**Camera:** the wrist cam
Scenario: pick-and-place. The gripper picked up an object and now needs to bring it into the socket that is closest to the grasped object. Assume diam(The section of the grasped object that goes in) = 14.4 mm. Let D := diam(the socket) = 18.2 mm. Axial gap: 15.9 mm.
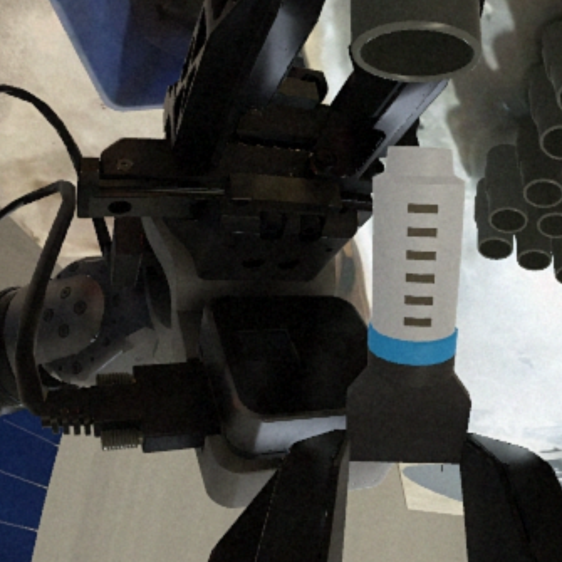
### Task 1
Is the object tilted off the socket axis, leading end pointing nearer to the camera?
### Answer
yes
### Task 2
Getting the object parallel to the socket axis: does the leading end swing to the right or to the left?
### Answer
left
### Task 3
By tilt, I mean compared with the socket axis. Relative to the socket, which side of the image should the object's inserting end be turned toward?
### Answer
Left
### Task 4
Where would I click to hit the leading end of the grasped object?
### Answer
[420, 148]
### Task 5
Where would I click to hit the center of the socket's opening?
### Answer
[417, 57]
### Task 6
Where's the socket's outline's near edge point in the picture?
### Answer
[415, 30]
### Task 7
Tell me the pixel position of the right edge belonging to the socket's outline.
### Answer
[474, 58]
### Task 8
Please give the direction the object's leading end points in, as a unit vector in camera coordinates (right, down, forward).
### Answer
[-0.02, -0.86, -0.51]
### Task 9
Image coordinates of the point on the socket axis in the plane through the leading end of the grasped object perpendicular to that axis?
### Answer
[420, 146]
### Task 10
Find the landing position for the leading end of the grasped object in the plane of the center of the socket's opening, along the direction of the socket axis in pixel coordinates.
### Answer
[417, 59]
